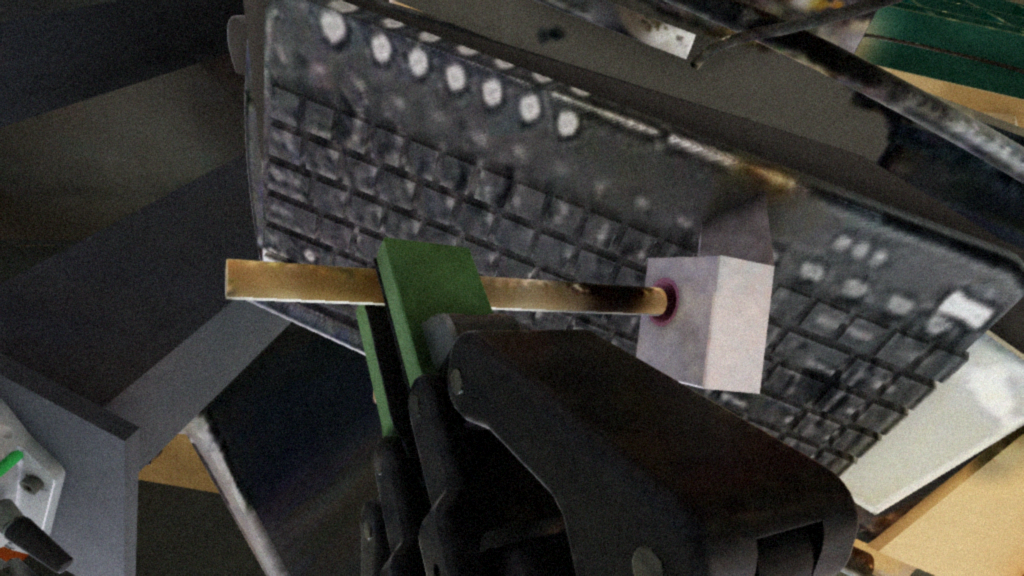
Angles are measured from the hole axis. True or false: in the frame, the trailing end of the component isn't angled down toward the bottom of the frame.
False
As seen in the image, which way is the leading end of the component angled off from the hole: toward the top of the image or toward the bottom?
top
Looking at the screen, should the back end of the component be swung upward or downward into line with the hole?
upward
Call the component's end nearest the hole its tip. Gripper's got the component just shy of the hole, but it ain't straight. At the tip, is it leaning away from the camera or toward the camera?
Away
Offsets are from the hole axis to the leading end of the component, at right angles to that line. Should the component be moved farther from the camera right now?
Yes
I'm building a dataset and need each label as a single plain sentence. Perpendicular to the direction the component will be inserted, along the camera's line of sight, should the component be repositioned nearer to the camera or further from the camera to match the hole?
It should be repositioned further from the camera.
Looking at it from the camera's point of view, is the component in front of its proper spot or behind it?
front
